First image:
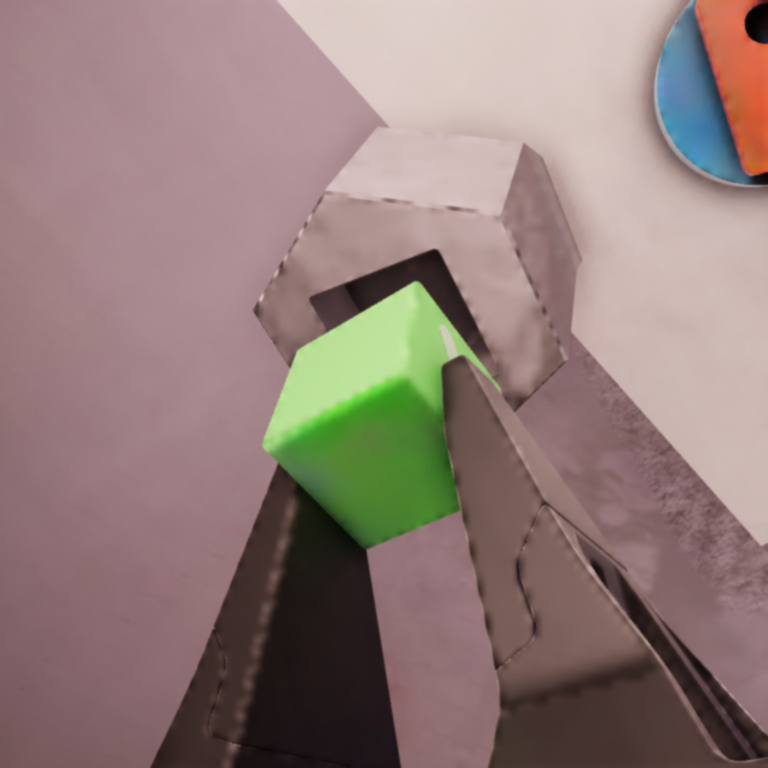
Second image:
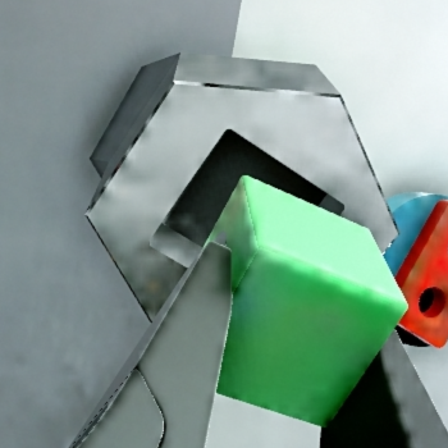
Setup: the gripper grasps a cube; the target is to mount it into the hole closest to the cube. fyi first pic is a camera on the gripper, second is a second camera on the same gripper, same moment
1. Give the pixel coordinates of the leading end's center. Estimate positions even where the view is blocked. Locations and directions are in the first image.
(399, 369)

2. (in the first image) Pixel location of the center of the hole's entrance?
(403, 335)

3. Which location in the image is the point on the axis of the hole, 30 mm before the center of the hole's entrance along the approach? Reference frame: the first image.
(364, 426)

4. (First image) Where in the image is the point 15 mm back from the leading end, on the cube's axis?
(390, 421)

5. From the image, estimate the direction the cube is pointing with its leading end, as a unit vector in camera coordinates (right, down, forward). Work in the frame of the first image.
[0.12, -0.58, 0.80]

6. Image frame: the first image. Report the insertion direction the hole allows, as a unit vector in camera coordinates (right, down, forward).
[0.24, -0.57, 0.79]

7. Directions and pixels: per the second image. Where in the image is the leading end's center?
(274, 260)

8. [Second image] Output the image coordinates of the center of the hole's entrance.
(247, 225)

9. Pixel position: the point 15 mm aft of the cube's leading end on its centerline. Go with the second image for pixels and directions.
(285, 303)

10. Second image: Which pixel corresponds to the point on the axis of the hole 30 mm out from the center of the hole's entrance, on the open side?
(255, 285)

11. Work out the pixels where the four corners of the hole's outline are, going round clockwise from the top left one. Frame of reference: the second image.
(227, 126), (347, 206), (265, 314), (146, 243)

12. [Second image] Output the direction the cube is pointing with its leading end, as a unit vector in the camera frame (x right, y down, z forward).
[-0.17, -0.46, 0.87]

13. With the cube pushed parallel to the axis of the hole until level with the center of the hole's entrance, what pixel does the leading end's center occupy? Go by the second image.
(268, 229)

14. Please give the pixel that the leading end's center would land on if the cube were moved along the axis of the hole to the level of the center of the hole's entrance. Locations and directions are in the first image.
(418, 323)

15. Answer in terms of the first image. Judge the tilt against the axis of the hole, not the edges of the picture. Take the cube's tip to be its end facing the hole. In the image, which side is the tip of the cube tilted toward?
Left

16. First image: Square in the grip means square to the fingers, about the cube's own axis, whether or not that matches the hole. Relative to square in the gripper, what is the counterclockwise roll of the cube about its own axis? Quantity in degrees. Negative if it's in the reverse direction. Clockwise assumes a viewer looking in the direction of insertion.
+1.4

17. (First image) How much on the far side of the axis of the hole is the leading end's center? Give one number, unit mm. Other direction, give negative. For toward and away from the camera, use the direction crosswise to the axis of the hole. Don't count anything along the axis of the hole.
-4.0

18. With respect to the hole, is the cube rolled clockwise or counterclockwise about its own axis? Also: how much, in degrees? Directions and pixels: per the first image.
7.8 deg counterclockwise

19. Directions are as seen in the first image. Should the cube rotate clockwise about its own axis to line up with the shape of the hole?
yes

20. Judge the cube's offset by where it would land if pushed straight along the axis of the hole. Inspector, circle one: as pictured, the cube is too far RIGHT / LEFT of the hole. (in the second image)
Right
